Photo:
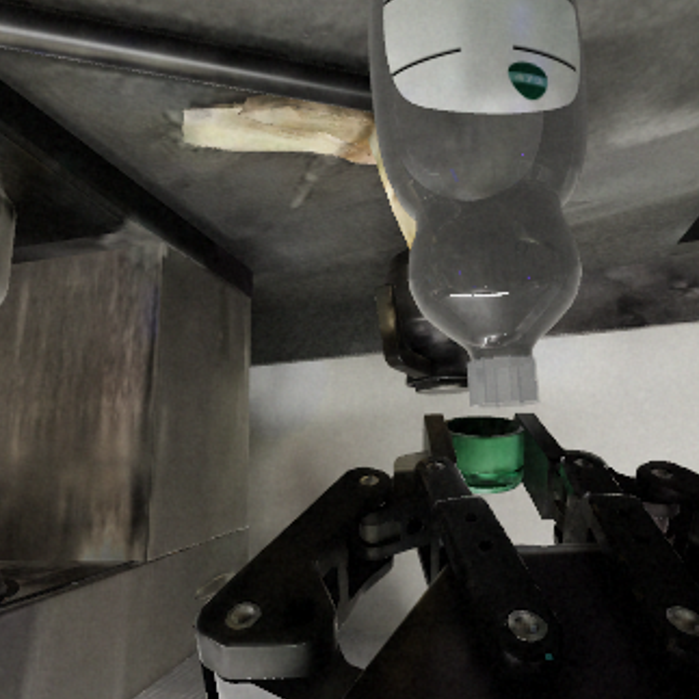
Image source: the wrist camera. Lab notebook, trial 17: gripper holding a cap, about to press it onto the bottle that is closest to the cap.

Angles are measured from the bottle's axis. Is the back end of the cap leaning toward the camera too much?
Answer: No

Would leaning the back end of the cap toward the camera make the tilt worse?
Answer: No

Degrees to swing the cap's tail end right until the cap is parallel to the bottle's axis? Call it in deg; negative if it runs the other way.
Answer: 4

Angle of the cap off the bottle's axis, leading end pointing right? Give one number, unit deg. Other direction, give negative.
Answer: 4
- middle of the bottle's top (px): (505, 405)
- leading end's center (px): (481, 425)
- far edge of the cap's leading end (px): (482, 415)
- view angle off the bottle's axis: 85°
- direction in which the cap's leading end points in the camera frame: [-0.03, -0.99, -0.14]
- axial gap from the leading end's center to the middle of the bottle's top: 7 mm
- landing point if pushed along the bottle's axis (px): (480, 406)
